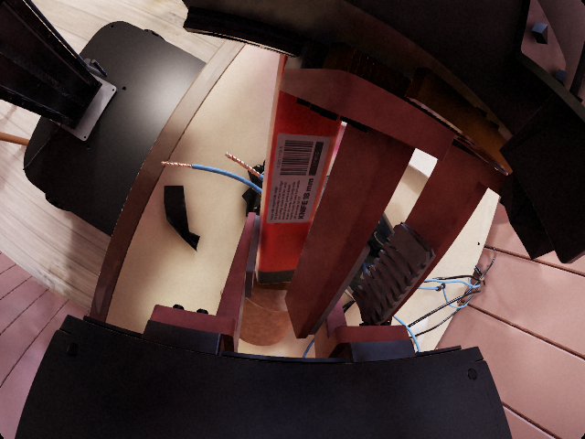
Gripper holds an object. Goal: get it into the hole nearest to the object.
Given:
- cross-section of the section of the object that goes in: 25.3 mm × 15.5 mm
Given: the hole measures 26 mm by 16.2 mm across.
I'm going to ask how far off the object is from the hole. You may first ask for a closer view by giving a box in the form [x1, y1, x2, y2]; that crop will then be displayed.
[210, 160, 380, 330]
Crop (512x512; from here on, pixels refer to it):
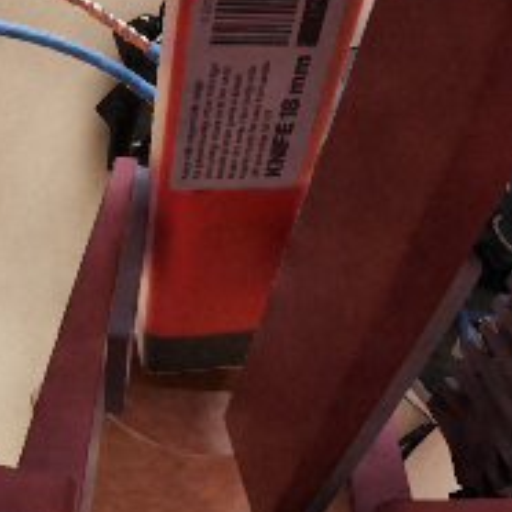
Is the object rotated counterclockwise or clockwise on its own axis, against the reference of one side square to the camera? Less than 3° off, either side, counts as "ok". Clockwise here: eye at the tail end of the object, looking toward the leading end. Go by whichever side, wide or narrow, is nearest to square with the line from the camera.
counterclockwise
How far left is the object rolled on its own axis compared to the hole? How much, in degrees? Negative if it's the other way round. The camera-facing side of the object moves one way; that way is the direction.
-2
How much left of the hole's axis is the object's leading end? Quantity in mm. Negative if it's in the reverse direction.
0.8
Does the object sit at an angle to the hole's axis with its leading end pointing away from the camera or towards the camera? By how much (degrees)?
15° away
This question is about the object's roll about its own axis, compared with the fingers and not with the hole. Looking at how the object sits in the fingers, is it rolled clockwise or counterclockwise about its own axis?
counterclockwise
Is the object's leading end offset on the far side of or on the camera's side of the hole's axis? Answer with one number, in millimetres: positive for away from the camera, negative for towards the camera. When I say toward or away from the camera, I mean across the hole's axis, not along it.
1.6
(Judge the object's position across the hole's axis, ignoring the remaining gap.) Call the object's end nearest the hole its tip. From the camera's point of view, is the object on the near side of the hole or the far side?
The far side.
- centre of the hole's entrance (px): (190, 362)
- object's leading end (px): (194, 346)
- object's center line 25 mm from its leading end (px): (208, 274)
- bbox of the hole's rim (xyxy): [129, 332, 254, 393]
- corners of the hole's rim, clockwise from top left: (129, 332), (237, 341), (254, 393), (138, 387)
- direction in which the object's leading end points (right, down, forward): [-0.16, 0.72, 0.67]
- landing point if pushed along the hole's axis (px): (189, 357)
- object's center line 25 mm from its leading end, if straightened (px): (229, 258)
